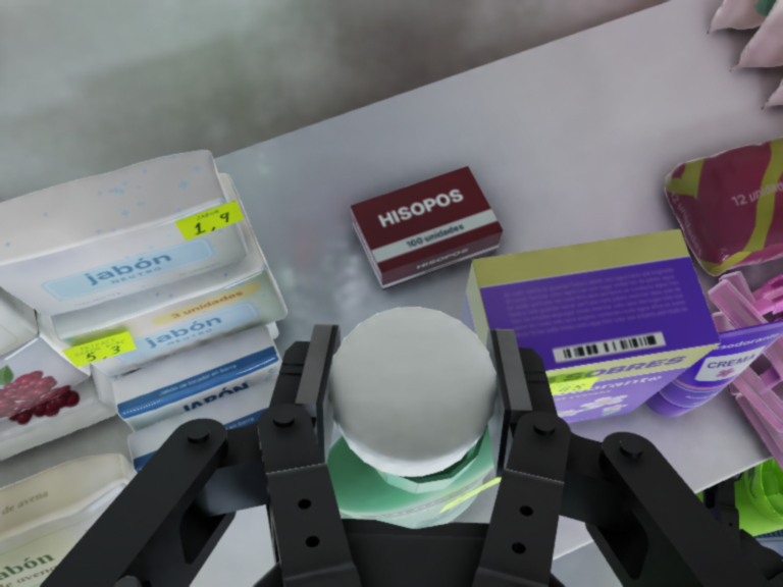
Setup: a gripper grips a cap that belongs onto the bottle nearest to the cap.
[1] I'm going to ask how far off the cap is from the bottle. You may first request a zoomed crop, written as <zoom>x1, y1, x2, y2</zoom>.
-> <zoom>260, 270, 550, 560</zoom>
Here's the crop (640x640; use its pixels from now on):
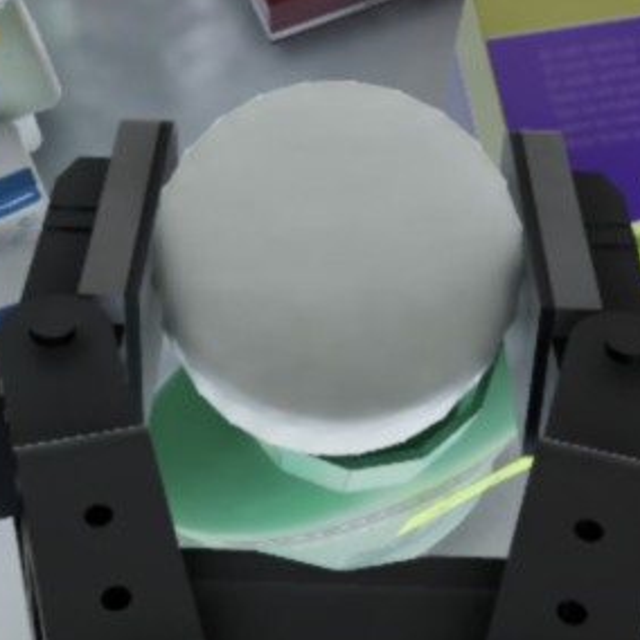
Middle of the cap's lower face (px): (331, 295)
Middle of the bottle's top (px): (362, 329)
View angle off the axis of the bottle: 12°
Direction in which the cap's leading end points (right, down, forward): [-0.01, 0.29, 0.96]

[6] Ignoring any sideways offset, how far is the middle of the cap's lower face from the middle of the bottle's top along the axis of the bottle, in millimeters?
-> Unclear from nearly end-on: about 0 to 12 mm. A side view would settle it.
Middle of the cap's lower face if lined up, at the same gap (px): (364, 320)
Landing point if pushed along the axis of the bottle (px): (330, 304)

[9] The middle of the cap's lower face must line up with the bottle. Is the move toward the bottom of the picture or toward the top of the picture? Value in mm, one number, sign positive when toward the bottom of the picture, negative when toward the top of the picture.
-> +3

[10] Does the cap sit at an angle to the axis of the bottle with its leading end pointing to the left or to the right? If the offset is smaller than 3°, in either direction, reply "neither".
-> neither

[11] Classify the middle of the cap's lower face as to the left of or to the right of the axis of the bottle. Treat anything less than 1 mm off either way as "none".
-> Left

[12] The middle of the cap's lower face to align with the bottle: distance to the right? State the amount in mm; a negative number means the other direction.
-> +4

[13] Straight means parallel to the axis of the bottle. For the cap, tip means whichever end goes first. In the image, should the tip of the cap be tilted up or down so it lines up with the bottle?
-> down

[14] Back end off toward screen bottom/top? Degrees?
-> Toward screen bottom, 4°
